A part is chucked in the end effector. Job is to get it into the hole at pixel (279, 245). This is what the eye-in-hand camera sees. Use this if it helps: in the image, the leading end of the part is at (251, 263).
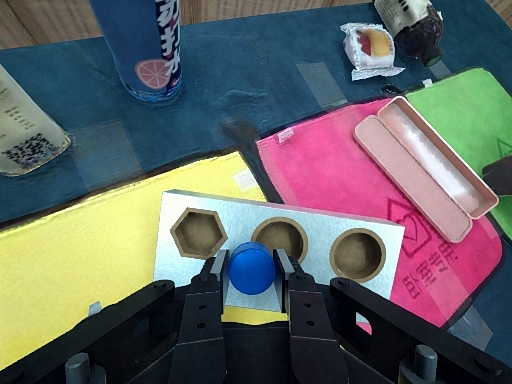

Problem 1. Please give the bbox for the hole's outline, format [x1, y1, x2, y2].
[255, 221, 303, 268]
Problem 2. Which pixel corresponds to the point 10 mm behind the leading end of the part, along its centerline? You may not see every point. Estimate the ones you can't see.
(251, 268)
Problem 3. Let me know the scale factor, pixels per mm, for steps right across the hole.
1.4
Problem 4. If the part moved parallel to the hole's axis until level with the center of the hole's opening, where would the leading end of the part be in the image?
(251, 260)
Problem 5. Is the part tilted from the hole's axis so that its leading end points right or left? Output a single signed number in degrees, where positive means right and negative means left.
-1
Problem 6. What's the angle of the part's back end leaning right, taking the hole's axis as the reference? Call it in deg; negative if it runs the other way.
1
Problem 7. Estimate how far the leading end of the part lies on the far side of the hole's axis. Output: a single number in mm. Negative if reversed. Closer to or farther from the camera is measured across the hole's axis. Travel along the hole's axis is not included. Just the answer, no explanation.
7.3
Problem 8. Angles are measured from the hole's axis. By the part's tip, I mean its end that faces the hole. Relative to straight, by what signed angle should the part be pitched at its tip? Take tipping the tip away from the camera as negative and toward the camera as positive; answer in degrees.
+4°
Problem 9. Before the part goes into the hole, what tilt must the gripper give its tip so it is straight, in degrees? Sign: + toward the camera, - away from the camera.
+4°
